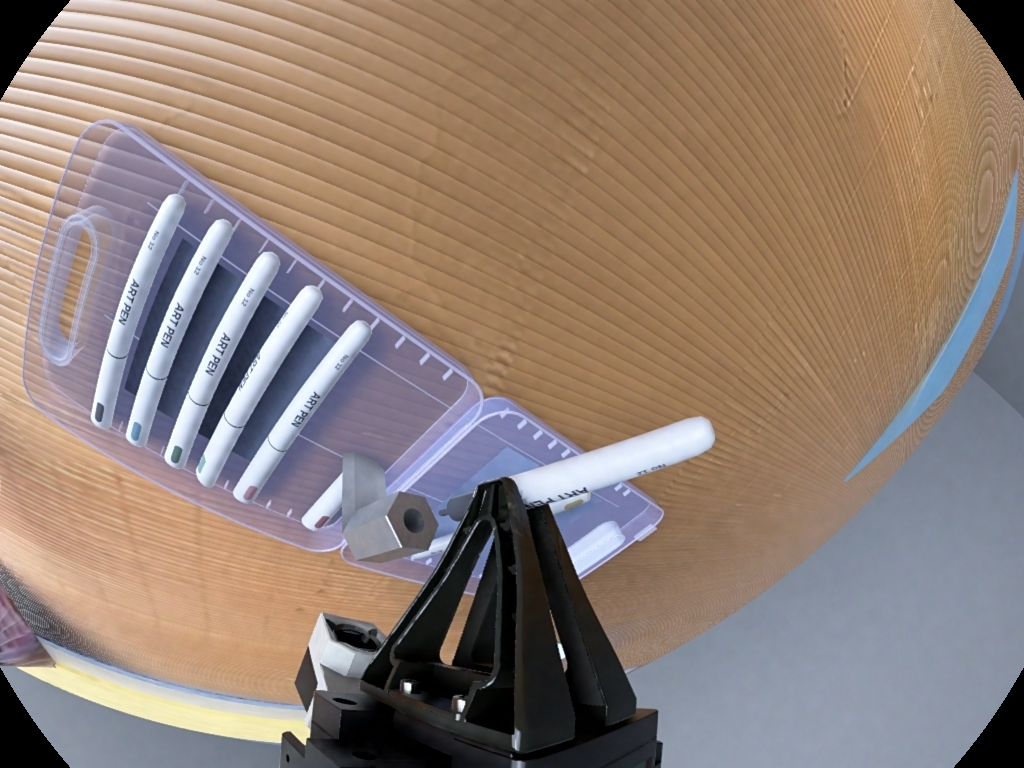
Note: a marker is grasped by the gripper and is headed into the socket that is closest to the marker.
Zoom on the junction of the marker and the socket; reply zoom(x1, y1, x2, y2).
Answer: zoom(390, 480, 500, 590)
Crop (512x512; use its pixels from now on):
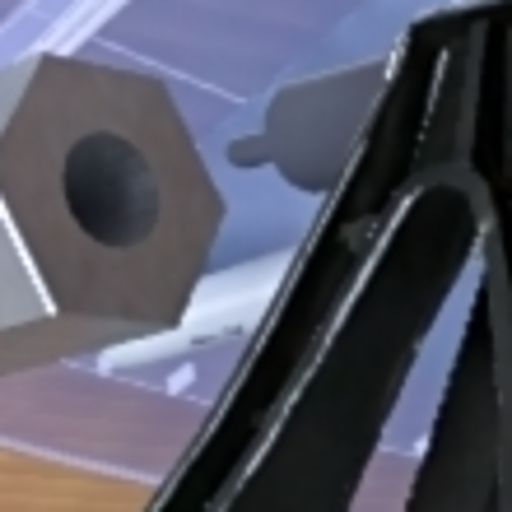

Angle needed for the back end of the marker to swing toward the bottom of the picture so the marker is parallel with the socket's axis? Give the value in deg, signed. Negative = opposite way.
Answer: -5

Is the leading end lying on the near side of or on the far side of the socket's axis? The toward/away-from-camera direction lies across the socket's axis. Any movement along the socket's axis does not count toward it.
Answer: far side

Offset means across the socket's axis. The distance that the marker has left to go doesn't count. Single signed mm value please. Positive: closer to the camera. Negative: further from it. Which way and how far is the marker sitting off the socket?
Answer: -2

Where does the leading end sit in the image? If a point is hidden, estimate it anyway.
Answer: (231, 155)

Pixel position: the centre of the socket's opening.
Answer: (111, 189)

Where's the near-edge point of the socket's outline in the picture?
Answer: (67, 205)

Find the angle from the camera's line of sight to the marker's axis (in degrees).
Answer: 41

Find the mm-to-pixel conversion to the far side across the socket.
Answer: 8.7

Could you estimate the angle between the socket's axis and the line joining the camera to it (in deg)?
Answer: 41

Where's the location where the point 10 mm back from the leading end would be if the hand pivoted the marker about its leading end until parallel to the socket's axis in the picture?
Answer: (314, 123)

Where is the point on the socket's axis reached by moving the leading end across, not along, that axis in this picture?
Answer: (211, 152)

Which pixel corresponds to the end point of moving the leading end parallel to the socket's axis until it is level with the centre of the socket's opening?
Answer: (131, 192)
